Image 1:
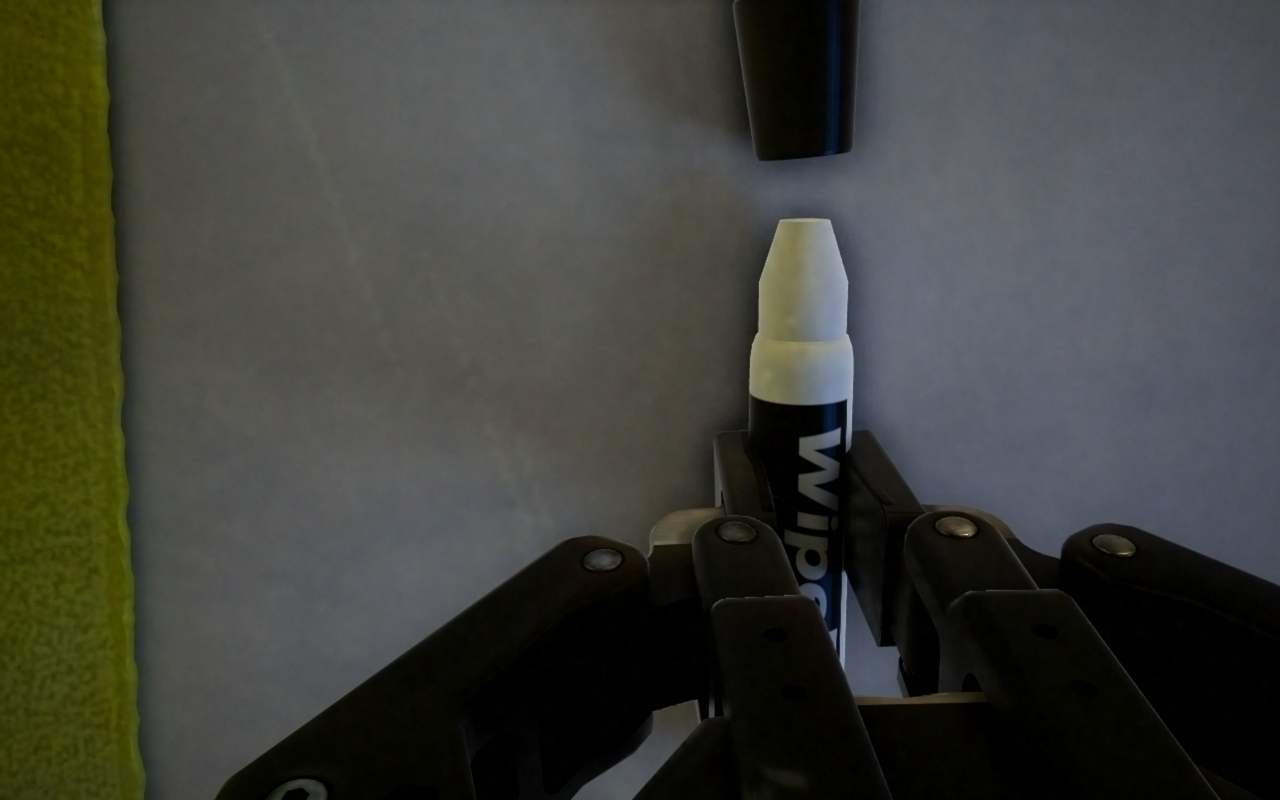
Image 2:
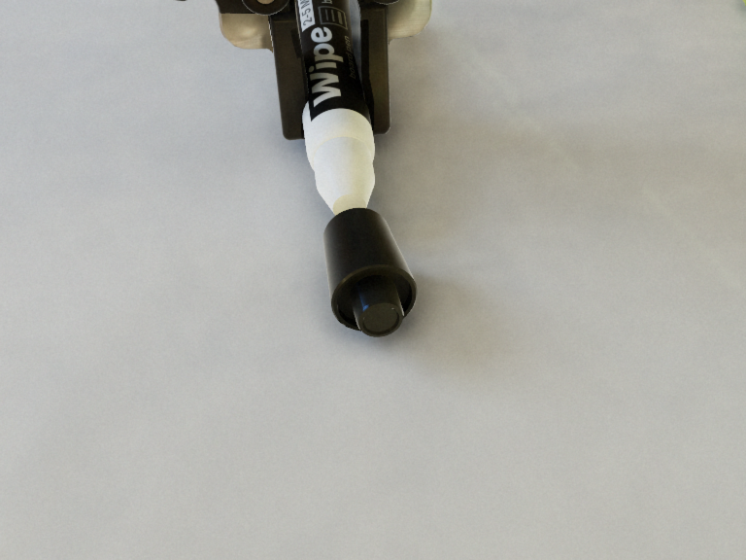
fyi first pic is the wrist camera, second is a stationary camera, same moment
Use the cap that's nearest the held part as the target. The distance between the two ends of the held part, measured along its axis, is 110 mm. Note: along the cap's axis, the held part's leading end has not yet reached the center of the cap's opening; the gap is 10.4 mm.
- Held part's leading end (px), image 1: [804, 220]
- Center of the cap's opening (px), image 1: [803, 153]
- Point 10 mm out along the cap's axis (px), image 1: [807, 217]
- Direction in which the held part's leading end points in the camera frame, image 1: [-0.02, -0.97, -0.26]
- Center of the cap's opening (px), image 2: [355, 234]
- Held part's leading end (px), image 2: [349, 207]
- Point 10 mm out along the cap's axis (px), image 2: [348, 208]
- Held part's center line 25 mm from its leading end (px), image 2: [340, 145]
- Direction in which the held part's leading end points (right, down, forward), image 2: [0.11, 0.67, -0.73]
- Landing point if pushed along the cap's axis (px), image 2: [357, 234]
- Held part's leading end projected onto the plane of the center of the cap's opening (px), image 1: [801, 153]
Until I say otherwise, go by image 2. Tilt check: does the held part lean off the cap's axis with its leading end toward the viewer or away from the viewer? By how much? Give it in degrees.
Away, 1°
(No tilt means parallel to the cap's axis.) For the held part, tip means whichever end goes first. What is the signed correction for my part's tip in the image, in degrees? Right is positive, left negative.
5°
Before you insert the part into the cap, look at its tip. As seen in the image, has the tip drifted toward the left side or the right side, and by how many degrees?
The left side, 5 degrees
